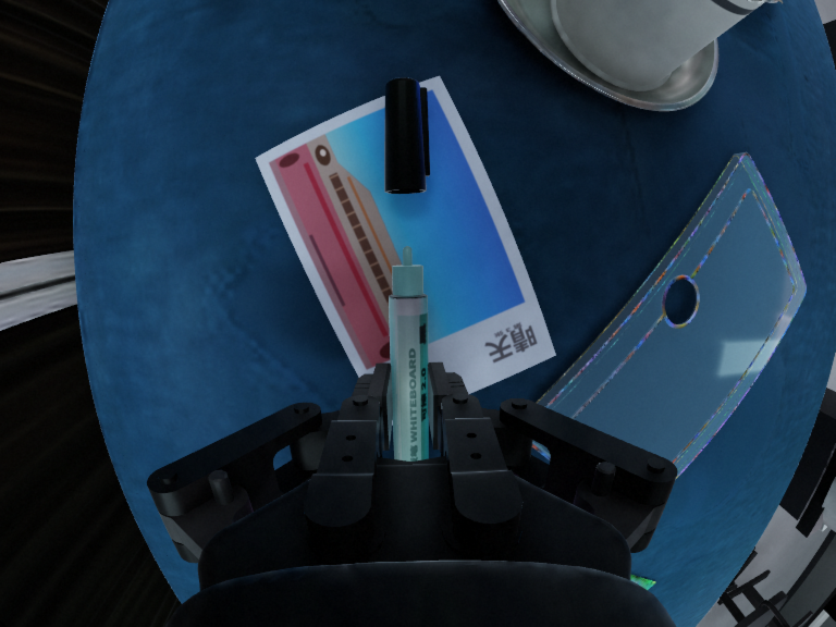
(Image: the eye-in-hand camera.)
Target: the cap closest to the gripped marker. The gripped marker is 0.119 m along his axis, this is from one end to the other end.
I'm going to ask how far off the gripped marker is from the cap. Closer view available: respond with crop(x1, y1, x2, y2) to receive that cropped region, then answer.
crop(310, 110, 530, 330)
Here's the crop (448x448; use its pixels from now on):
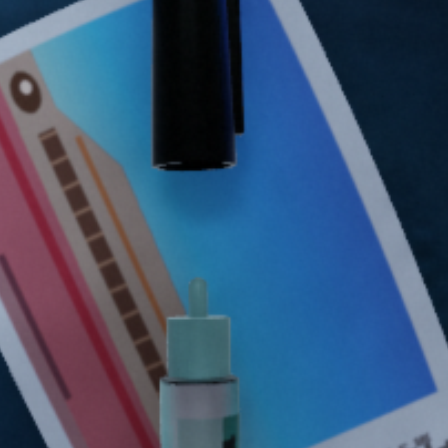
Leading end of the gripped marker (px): (198, 277)
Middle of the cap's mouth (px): (194, 166)
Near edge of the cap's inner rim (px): (194, 162)
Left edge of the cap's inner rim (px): (157, 167)
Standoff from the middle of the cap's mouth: 21.6 mm
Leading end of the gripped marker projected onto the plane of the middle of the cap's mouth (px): (194, 167)
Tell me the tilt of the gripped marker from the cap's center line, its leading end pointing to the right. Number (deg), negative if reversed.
1
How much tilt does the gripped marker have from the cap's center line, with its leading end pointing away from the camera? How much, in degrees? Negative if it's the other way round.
2
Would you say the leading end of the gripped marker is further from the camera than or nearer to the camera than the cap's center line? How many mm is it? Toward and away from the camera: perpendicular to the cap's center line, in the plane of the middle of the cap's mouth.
Unclear from this view: probably between 6.0 mm nearer and 10.0 mm further. I'd look again from closer, or from another side.
